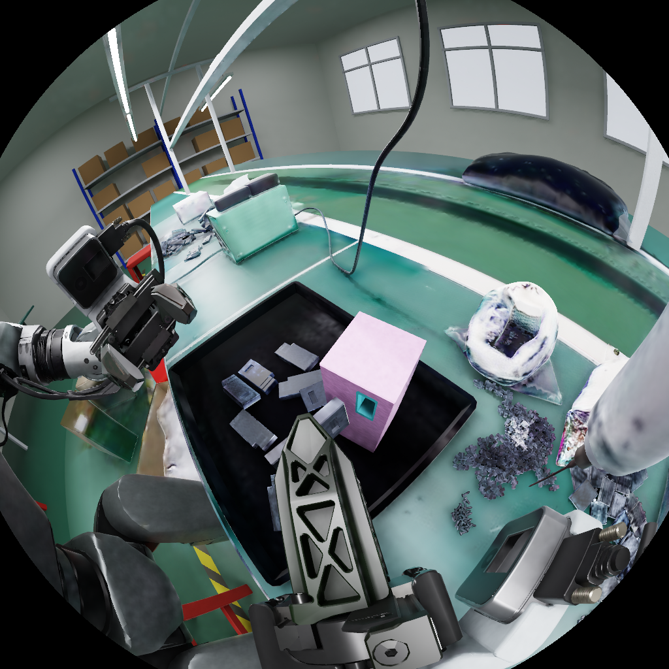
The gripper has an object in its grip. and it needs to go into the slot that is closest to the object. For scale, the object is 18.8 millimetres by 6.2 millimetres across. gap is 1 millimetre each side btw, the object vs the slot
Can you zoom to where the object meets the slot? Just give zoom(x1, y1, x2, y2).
zoom(260, 350, 410, 500)
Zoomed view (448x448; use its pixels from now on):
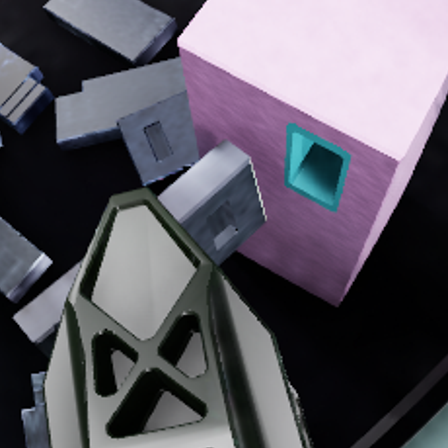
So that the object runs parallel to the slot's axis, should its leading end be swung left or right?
Left
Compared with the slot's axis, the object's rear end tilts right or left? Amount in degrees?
Left, 14°
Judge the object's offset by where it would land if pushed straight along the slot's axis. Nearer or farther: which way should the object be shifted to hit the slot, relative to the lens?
Nearer
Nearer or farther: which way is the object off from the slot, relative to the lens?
Farther
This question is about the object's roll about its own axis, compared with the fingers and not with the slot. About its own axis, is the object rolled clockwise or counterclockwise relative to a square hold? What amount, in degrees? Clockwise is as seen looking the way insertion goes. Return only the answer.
Counterclockwise, 3°
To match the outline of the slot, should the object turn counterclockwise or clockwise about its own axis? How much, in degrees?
Clockwise, 14°
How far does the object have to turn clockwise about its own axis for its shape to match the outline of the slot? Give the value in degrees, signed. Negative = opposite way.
14
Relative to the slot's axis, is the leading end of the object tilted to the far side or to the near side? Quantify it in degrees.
Far side, 1°
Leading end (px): (247, 181)
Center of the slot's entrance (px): (314, 171)
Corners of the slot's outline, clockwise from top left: (293, 130), (344, 157), (332, 206), (288, 182)
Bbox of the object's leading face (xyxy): [223, 137, 268, 221]
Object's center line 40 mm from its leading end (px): (54, 347)
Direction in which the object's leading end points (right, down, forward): [0.72, -0.54, 0.45]
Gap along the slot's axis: 4 mm
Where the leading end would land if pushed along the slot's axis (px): (260, 161)
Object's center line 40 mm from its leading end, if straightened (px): (102, 389)
